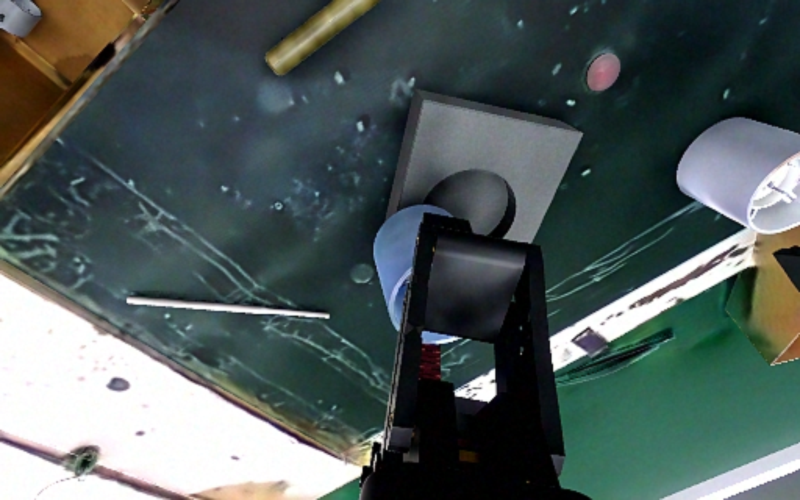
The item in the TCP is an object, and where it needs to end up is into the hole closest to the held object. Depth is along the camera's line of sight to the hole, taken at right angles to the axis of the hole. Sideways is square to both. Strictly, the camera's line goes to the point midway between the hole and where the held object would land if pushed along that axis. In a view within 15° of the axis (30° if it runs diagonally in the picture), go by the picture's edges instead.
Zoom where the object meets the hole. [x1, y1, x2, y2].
[200, 50, 570, 420]
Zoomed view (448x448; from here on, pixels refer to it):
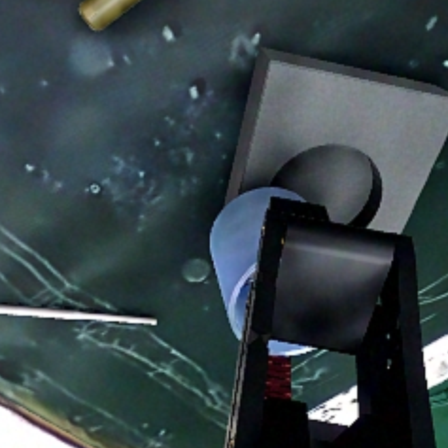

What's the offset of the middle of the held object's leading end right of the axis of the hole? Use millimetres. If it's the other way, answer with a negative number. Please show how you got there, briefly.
Leading end at [264, 238], hole at [323, 201]
Gap along the axis ≈ 3.8 mm
Pushed straight in, it lands at [262, 234]
Its miss has a component of 68.9 px left
Scale that way ≈ 1.98 px/mm
Offset = 68.9 / 1.98 = 34.8 mm
Answer: -34.8

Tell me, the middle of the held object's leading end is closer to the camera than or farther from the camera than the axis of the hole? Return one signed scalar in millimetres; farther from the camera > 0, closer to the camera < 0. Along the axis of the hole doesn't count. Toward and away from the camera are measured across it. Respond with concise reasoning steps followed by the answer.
Leading end at [264, 238], hole at [323, 201]
Gap along the axis ≈ 3.8 mm
Pushed straight in, it lands at [262, 234]
Its miss has a component of 5.1 px farther from the camera
Scale that way ≈ 1.65 px/mm
Offset = 5.1 / 1.65 = 3.1 mm
Answer: +3.1

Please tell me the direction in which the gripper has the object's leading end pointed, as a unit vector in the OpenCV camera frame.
[-0.21, -0.49, 0.85]

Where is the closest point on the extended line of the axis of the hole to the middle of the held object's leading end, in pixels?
[326, 205]
